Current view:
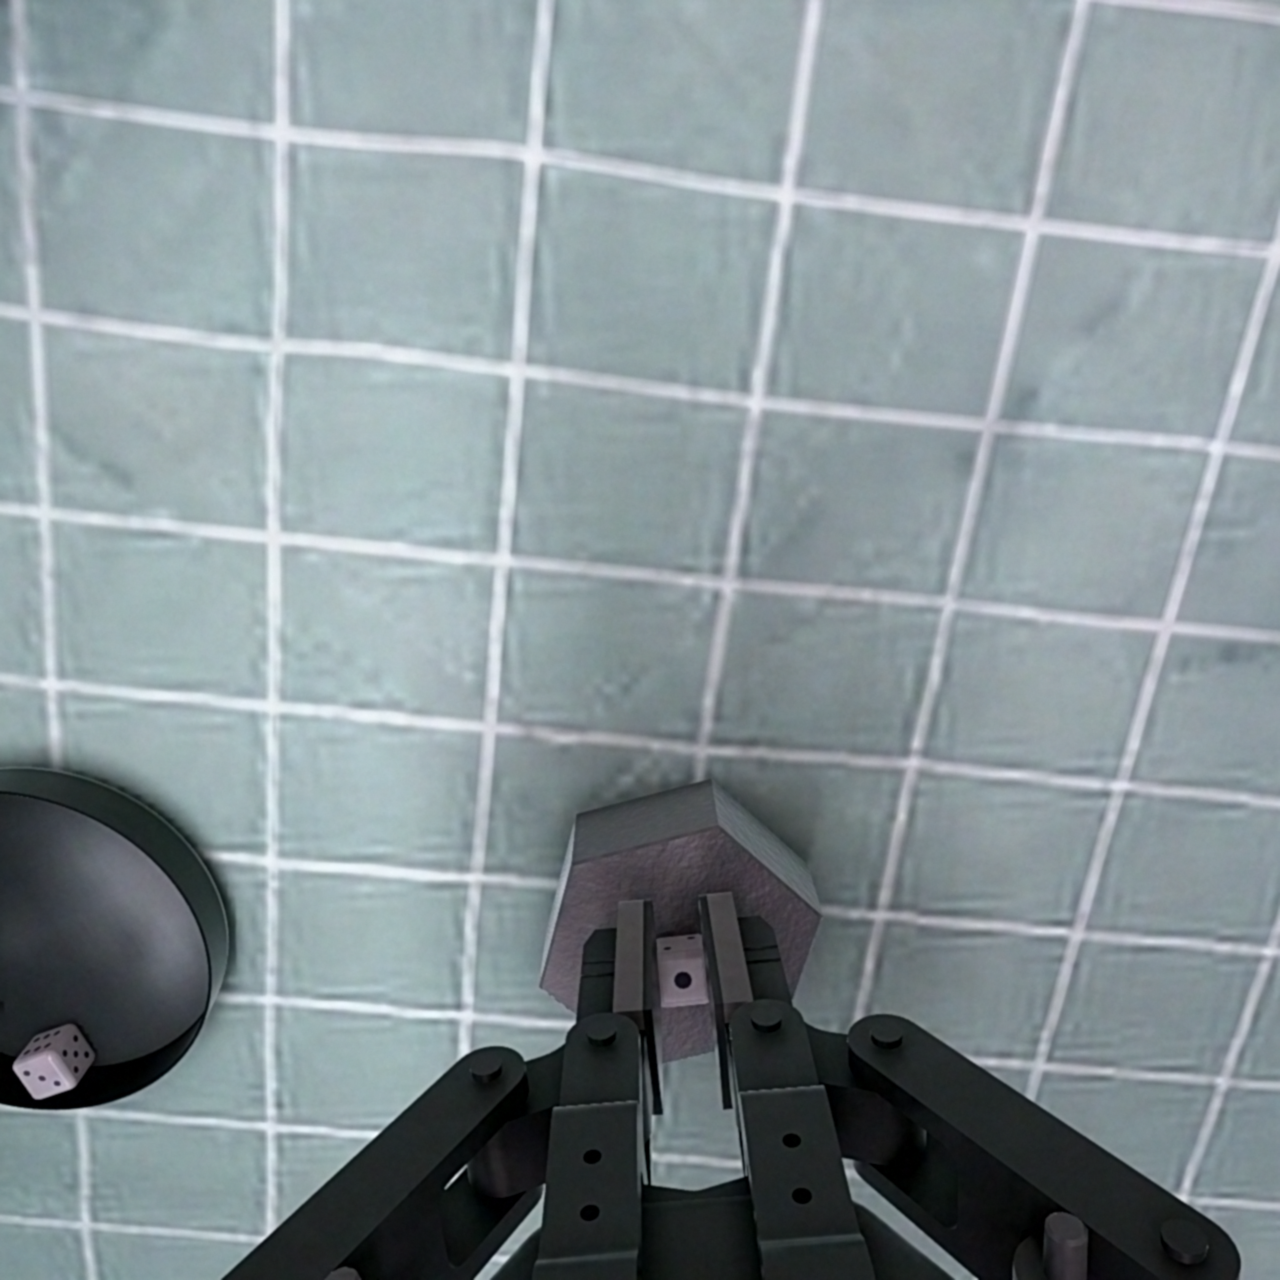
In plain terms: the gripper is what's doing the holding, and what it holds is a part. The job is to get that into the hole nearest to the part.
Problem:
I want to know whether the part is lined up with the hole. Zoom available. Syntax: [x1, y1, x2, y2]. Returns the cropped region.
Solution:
[610, 890, 740, 1020]
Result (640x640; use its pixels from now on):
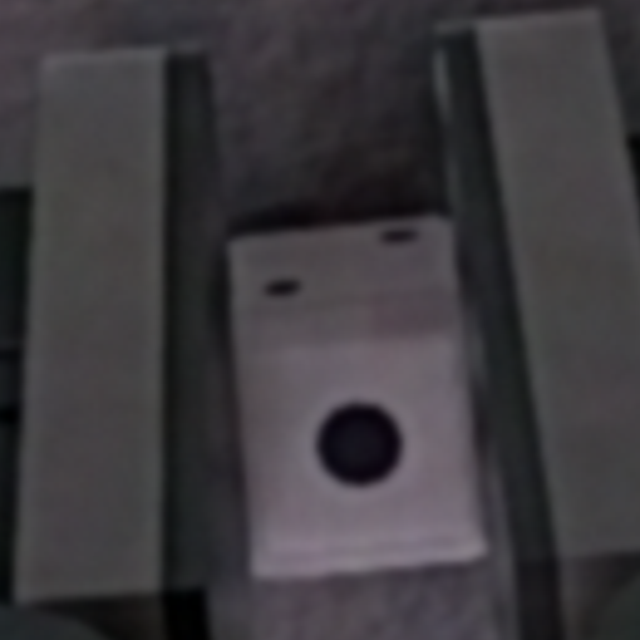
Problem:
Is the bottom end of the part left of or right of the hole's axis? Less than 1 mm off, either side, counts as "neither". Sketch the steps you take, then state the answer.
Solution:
Leading end at x=352, y=346, hole at x=342, y=313
Gap along the axis ≈ 2.1 mm
Pushed straight in, it lands at x=350, y=316
Its miss has a component of 7.4 px right
Scale that way ≈ 22.85 px/mm
Offset = 7.4 / 22.85 = 0.3 mm
Final answer: neither
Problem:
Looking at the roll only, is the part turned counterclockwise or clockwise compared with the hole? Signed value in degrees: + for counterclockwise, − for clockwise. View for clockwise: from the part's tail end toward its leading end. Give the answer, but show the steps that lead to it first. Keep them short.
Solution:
Across its leading end, its midline runs from x=221, y=359 to x=483, y=332
Matched to the hole, that would run from x=226, y=381 to x=479, y=311
So it's rolled about 10° clockwise
Final answer: -10
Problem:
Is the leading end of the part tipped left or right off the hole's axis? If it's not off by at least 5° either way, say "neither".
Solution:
neither
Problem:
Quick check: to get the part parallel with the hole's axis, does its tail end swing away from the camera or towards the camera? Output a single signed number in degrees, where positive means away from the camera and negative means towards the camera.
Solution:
+16
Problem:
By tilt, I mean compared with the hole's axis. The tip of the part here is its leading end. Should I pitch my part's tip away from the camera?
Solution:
No.
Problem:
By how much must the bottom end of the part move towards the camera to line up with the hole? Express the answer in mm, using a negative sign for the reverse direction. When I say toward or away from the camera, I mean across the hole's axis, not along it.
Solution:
+0.2
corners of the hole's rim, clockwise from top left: x=168, y=231, x=443, y=162, x=515, y=394, x=244, y=460
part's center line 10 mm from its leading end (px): x=358, y=431
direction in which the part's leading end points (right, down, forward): [0.02, -0.05, 1.00]
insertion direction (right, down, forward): [-0.01, -0.32, 0.95]
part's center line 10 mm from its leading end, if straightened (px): x=363, y=493
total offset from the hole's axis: 0.4 mm
